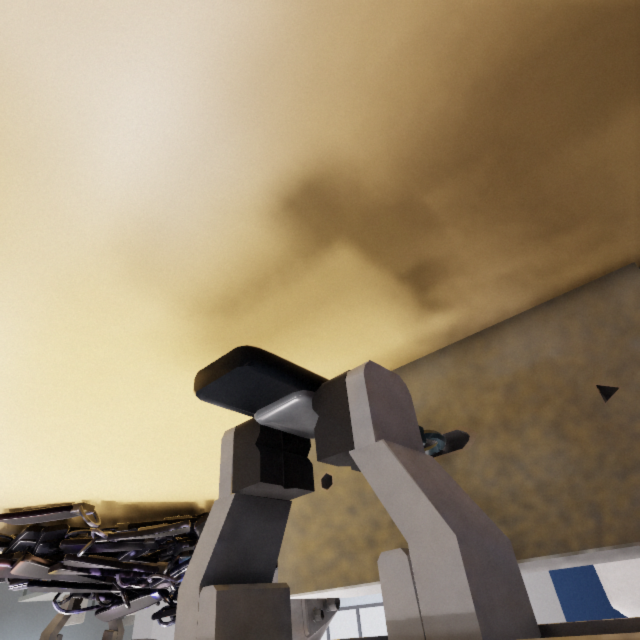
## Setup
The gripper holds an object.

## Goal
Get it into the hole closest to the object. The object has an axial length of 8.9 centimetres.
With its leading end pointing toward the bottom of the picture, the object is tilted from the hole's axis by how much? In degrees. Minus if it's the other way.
-1
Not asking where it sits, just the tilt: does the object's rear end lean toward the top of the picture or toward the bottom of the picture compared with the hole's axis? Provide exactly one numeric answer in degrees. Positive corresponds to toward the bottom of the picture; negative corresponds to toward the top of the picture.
1
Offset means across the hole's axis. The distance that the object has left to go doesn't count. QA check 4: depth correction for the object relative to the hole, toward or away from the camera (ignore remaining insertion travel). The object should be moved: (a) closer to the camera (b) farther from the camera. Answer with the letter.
b
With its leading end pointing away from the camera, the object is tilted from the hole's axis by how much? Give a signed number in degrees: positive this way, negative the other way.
1
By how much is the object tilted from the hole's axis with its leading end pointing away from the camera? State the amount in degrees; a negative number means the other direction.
1
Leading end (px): [430, 452]
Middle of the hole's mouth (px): [441, 444]
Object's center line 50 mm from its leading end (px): [339, 417]
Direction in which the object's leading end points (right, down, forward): [0.65, 0.39, 0.65]
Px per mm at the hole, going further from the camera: 2.6
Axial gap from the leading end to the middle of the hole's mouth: 11.5 mm
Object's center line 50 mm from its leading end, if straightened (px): [338, 412]
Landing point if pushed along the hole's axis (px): [445, 459]
